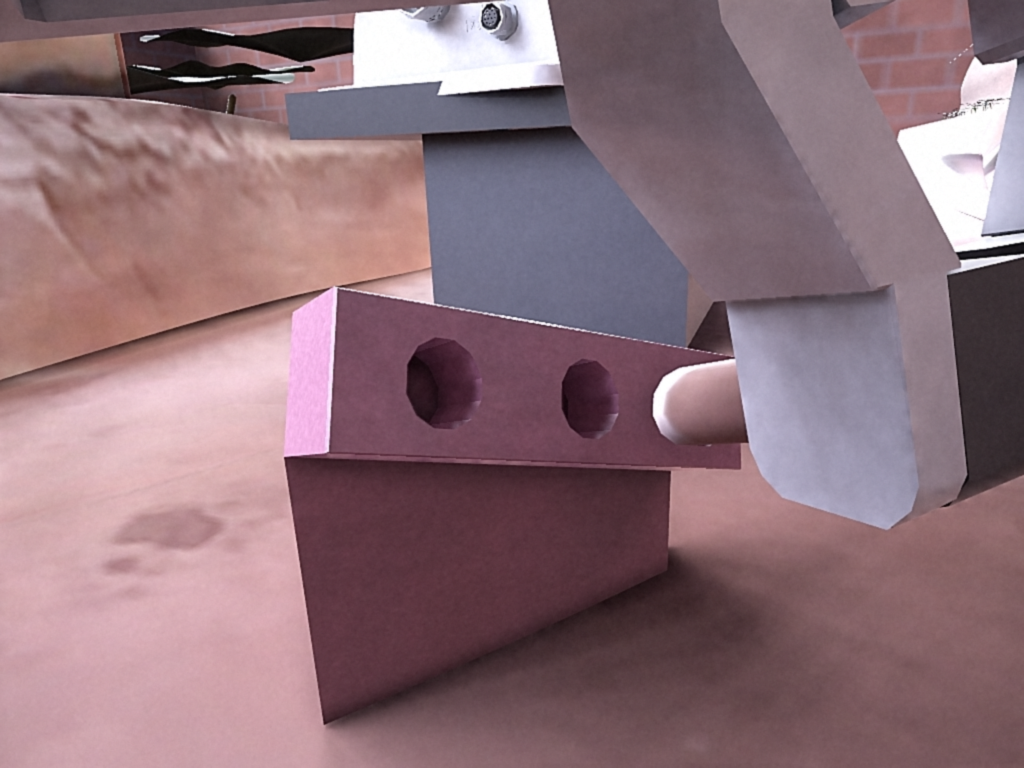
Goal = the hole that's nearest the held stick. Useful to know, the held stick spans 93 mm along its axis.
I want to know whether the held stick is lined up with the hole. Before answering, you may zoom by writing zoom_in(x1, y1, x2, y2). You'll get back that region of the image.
zoom_in(490, 280, 790, 580)
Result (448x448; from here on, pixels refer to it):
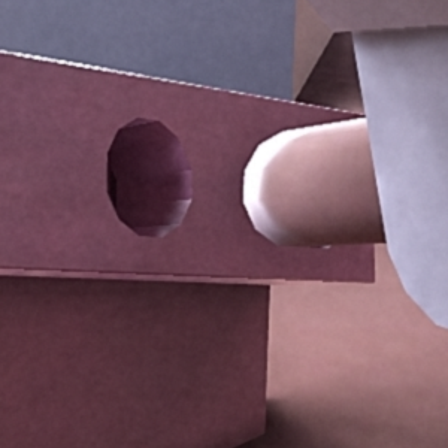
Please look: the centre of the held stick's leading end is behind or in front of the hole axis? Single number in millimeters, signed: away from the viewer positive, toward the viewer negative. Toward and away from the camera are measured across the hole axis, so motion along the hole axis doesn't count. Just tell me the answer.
0.4
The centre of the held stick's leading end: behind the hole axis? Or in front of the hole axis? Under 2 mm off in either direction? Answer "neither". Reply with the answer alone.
neither
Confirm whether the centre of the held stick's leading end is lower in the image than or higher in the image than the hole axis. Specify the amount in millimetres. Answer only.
3.3 mm lower
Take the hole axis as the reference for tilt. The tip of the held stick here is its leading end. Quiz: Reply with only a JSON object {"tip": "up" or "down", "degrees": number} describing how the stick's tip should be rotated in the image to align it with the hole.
{"tip": "down", "degrees": 3}
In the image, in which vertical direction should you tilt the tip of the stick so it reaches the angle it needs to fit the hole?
Down
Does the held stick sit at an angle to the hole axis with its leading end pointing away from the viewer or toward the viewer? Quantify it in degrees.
17 degrees away
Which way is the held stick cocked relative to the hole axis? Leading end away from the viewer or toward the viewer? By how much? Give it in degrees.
17 degrees away
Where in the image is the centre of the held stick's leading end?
(293, 189)
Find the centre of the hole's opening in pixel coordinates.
(149, 177)
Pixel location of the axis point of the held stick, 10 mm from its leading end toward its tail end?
(349, 189)
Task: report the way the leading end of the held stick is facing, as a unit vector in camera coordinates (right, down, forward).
[-0.30, 0.03, 0.95]
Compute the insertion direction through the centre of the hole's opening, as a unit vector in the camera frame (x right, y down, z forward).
[-0.56, 0.11, 0.82]
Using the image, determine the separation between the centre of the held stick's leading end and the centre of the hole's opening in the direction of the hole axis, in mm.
21.7
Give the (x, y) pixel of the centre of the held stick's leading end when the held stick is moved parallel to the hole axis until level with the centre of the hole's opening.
(155, 204)
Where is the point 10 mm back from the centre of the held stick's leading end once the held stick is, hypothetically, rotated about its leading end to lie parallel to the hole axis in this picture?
(372, 180)
